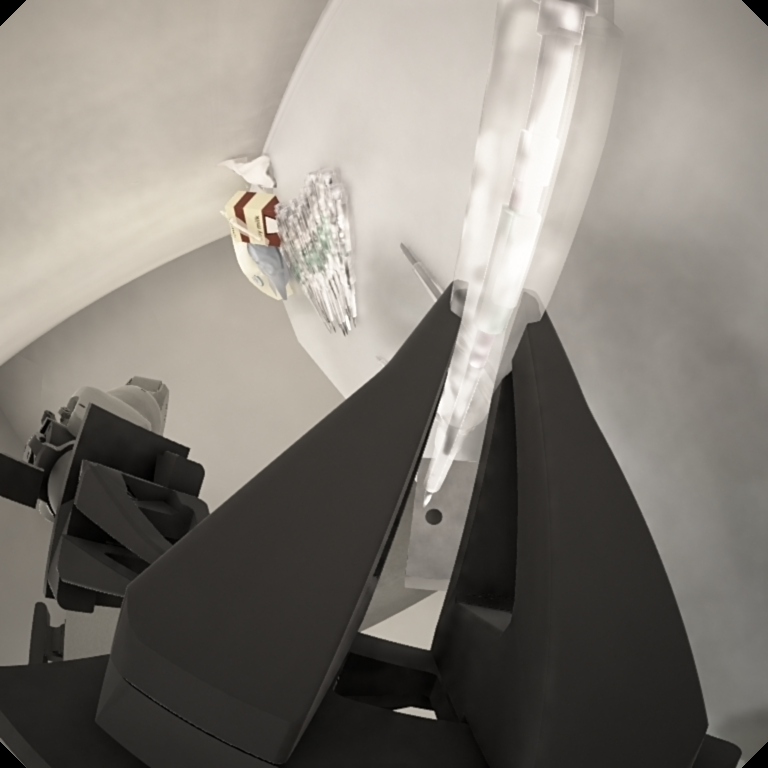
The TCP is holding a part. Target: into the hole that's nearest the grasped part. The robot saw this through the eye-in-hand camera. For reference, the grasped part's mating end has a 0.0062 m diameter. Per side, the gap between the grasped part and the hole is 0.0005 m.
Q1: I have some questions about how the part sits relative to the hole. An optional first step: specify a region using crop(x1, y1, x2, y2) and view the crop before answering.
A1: crop(380, 460, 480, 560)
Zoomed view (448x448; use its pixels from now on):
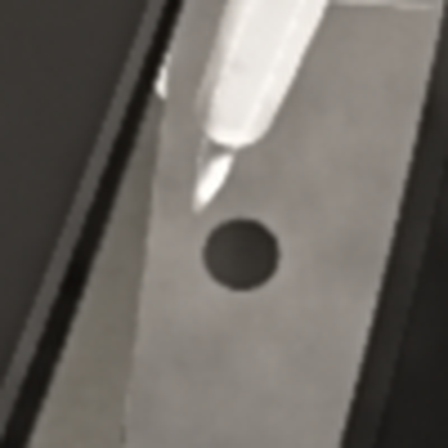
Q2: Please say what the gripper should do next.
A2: Tilt the part's tail end 5° left and 5° towards the camera, pivoting on its leading end. Shift the part 5 mm right and 1 mm towards the camera. Then slide it straight in.
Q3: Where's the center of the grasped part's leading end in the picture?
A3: [202, 190]
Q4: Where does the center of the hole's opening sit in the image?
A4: [241, 254]
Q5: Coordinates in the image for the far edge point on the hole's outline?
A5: [249, 218]
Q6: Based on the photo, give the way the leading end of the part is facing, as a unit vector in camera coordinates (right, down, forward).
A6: [-0.05, 0.64, 0.76]
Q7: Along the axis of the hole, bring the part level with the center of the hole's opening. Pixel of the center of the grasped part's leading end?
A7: [194, 239]
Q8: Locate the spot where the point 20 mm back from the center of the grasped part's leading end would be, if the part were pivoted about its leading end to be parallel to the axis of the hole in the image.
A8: [215, 107]
